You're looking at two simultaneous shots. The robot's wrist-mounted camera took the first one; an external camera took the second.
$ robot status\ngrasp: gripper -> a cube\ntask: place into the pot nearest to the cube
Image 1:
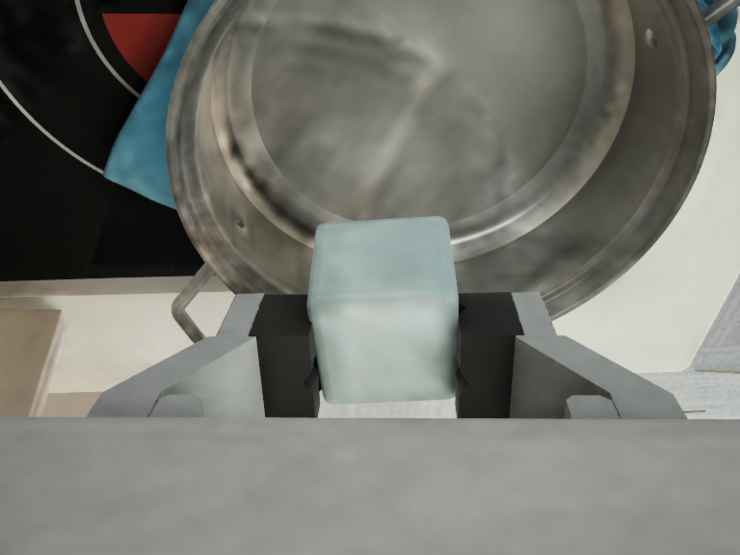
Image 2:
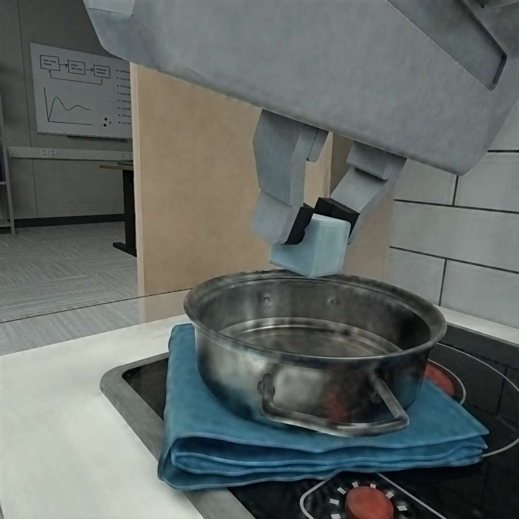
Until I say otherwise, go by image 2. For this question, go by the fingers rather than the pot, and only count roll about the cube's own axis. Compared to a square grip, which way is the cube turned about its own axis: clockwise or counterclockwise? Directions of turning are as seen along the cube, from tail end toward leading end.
counterclockwise

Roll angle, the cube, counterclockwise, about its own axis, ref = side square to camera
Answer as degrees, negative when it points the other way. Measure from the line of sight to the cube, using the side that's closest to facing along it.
-35

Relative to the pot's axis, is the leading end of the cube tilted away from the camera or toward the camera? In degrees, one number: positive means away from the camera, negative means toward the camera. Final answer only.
-1

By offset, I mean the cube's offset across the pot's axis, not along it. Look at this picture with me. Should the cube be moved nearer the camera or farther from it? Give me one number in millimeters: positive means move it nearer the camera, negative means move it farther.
+18 mm

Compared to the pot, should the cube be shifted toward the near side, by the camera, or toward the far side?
Toward the near side, 18 mm.

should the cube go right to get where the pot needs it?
yes

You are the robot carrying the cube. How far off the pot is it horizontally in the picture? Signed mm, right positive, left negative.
-3 mm

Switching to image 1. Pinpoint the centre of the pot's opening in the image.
[442, 176]

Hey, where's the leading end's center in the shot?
[385, 268]

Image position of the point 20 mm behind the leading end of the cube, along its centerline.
[386, 342]

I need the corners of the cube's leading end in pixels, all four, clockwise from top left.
[315, 219], [447, 211], [448, 312], [331, 319]

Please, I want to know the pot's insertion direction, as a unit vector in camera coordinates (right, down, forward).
[-0.09, -0.69, 0.72]

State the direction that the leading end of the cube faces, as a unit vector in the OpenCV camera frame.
[0.01, -0.63, 0.78]

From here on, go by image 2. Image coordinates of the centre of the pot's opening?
[310, 301]

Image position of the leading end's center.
[304, 268]

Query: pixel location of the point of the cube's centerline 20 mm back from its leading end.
[312, 224]

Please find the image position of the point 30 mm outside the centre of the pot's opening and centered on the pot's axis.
[315, 227]

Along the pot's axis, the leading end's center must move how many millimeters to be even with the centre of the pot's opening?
9 mm

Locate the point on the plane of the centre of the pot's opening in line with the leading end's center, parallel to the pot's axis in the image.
[303, 288]

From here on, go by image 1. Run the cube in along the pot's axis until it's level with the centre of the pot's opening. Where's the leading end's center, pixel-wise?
[380, 238]

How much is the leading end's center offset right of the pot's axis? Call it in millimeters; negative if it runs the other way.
-14
